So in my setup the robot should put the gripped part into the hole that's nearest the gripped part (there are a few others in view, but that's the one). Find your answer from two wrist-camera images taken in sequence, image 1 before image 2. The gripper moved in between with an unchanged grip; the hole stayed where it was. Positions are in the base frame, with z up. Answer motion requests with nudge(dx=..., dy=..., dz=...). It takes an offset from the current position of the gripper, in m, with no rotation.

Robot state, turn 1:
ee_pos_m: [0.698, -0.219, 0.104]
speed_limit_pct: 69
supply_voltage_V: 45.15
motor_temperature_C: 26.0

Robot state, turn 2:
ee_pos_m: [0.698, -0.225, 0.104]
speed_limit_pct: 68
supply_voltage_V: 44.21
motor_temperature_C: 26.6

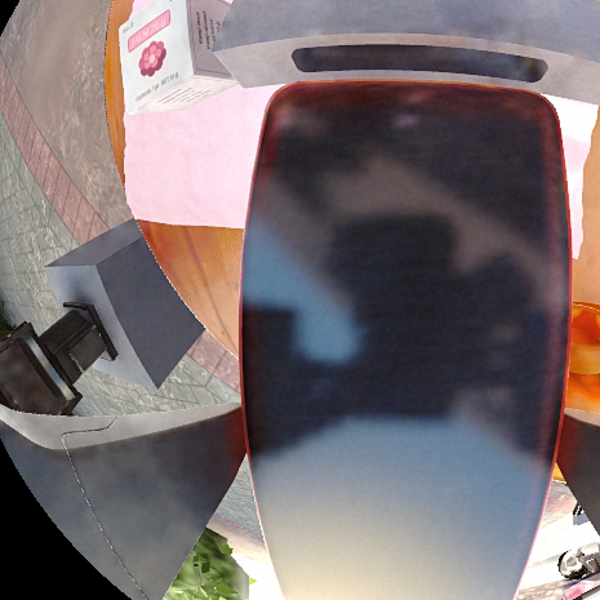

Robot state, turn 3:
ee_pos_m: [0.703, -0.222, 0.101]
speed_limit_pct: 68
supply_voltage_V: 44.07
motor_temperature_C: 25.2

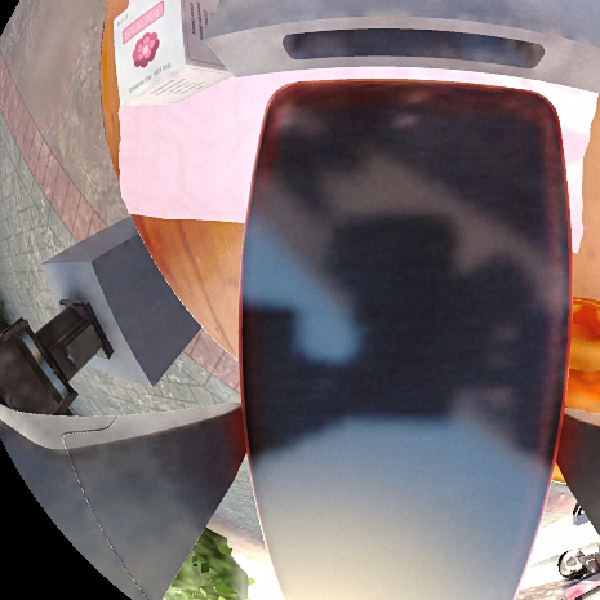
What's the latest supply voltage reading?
44.07 V
